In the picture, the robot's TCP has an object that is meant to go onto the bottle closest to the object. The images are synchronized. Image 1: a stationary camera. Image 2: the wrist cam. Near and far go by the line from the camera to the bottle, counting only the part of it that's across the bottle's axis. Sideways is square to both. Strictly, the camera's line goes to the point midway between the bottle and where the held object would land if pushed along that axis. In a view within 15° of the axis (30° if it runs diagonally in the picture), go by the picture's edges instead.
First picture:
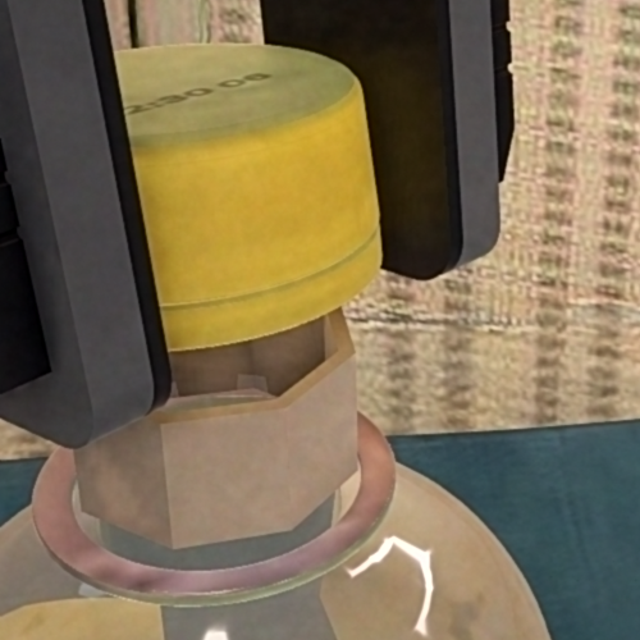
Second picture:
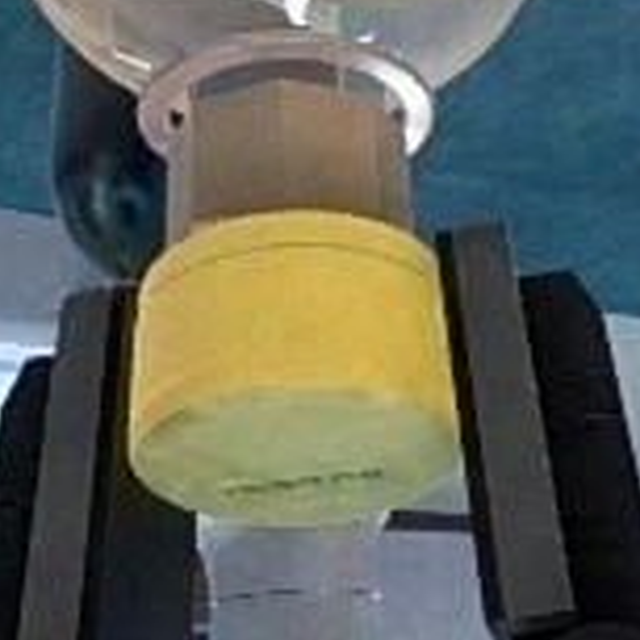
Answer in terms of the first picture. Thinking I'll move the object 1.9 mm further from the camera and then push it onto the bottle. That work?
No. That move goes the wrong way. Tilt the object's tail end 4° to the right and 9° nearer to the camera, pivoting on its leading end. Shift the object 1.9 mm nearer to the camera. Then guide it straight on.
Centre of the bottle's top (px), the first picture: (210, 338)
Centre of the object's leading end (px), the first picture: (203, 276)
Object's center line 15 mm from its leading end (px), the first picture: (176, 111)
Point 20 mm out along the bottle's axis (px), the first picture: (194, 134)
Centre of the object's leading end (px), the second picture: (297, 300)
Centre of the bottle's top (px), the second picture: (290, 258)
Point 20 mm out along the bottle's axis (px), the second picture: (294, 456)
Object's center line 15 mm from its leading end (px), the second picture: (300, 443)
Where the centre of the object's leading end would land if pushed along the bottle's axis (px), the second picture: (296, 251)
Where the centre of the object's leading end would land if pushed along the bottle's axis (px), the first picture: (207, 326)
